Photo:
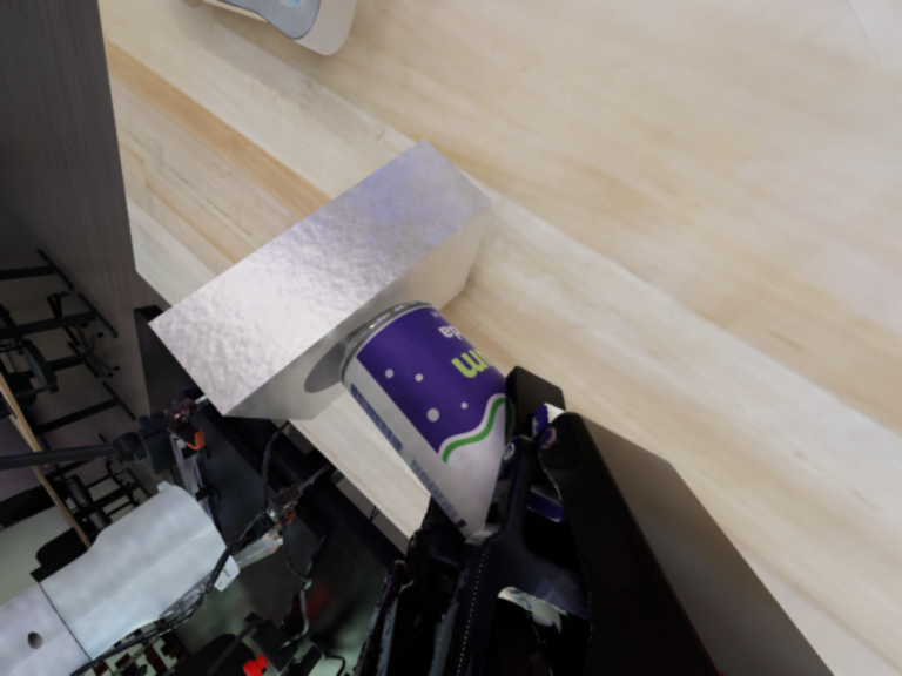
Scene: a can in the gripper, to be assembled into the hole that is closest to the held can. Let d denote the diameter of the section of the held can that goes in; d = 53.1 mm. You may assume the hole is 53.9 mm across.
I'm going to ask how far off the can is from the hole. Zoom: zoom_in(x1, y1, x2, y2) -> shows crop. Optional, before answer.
zoom_in(250, 220, 600, 570)
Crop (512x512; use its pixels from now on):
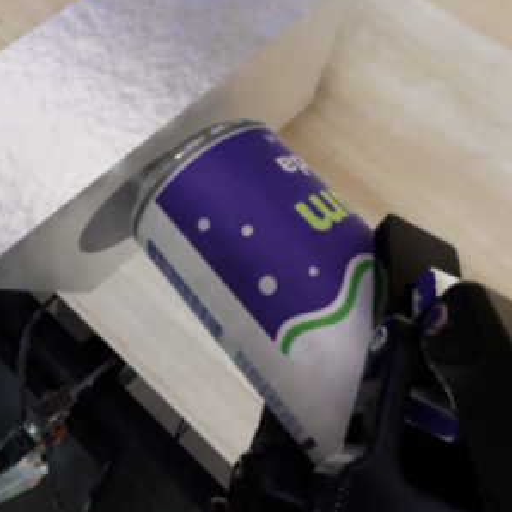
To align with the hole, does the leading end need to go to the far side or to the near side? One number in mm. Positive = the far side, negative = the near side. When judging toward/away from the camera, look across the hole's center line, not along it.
9.3
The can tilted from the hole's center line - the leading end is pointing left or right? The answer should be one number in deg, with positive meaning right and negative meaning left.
1.3
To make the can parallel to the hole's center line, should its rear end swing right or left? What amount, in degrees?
right, 1.3 degrees
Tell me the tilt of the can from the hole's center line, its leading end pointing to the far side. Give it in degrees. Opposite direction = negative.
10.5
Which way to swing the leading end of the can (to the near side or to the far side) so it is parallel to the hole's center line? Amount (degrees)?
near side, 10.5 degrees
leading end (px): (196, 174)
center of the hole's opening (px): (151, 196)
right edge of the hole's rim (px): (213, 143)
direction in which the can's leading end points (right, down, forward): [-0.67, -0.67, 0.30]
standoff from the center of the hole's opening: 6.7 mm
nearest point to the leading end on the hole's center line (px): (165, 210)
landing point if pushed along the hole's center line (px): (182, 159)
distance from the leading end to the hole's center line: 17.7 mm
